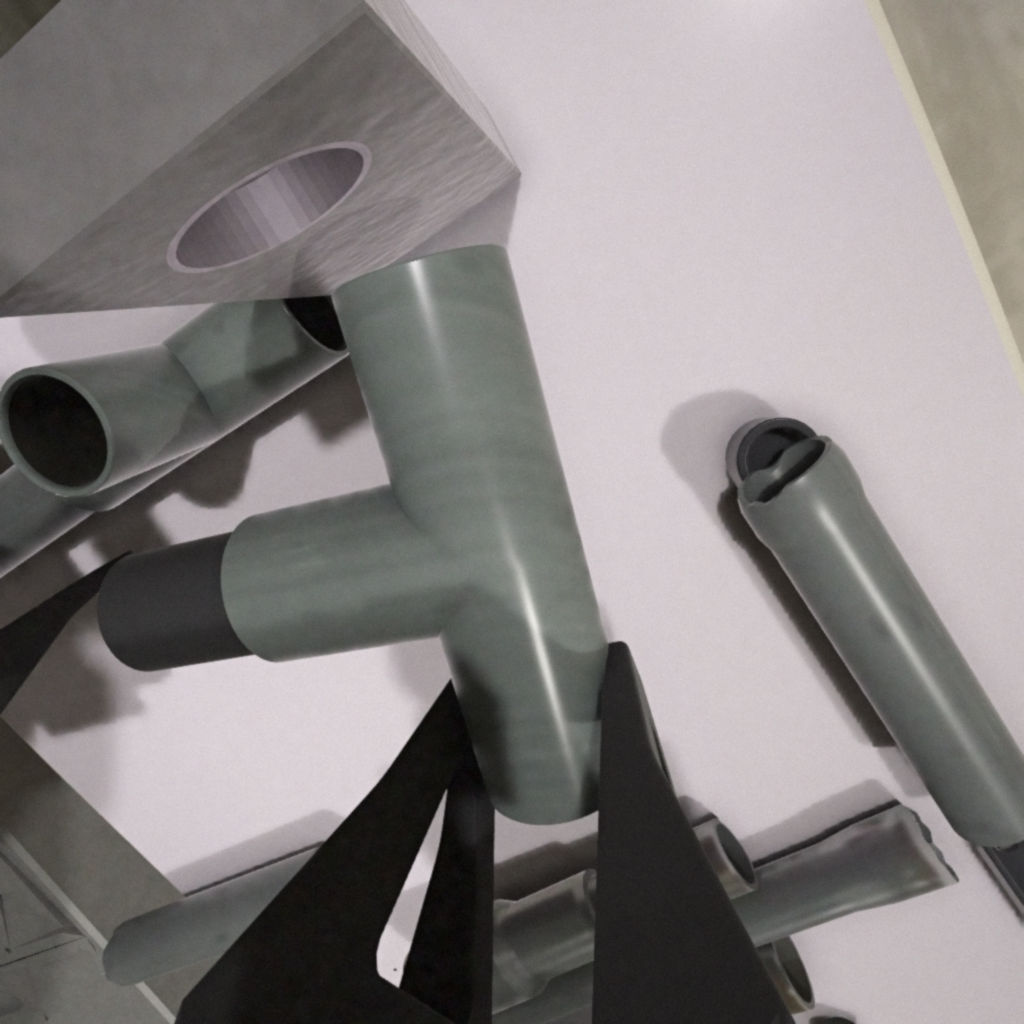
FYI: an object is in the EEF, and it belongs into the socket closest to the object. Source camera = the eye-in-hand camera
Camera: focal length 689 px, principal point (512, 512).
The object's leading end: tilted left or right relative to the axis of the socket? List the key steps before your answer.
Leading end at (419, 271)
50 mm back along its center line: (495, 538)
If it were straight, that would be at (558, 511)
The difference has a component of 68.4 px left
At about 5.26 px/mm, that's 68.4 / 5.26 = 13.0 mm
Its tail end leans asin(13.0 / 50) = 15° that way, so its leading end points right
Final answer: Right
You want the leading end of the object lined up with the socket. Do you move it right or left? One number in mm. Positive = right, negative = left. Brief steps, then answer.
Leading end at (419, 271), socket at (273, 211)
Gap along the axis ≈ 17.2 mm
Pushed straight in, it lands at (365, 179)
Its miss has a component of 95.5 px right
Scale that way ≈ 6.16 px/mm
Offset = 95.5 / 6.16 = 15.5 mm
Final answer: -15.5
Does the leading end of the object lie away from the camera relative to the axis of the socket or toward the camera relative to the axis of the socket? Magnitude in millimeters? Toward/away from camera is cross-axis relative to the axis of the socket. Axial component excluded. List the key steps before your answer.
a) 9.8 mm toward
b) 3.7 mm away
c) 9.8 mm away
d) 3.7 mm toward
Leading end at (419, 271), socket at (273, 211)
Gap along the axis ≈ 17.2 mm
Pushed straight in, it lands at (365, 179)
Its miss has a component of 18.9 px away from the camera
Scale that way ≈ 1.92 px/mm
Offset = 18.9 / 1.92 = 9.8 mm
Final answer: c
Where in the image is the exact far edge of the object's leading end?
(420, 283)
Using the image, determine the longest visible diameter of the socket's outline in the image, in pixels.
211 px
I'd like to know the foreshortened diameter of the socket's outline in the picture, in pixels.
69 px
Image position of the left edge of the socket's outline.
(183, 265)
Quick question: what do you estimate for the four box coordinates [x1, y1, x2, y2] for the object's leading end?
[330, 243, 506, 297]
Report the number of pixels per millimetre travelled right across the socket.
6.4
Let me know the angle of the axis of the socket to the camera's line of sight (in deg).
73°
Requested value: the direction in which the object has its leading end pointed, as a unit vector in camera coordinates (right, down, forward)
[-0.26, -0.94, -0.22]
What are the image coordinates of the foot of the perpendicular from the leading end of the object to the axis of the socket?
(335, 311)
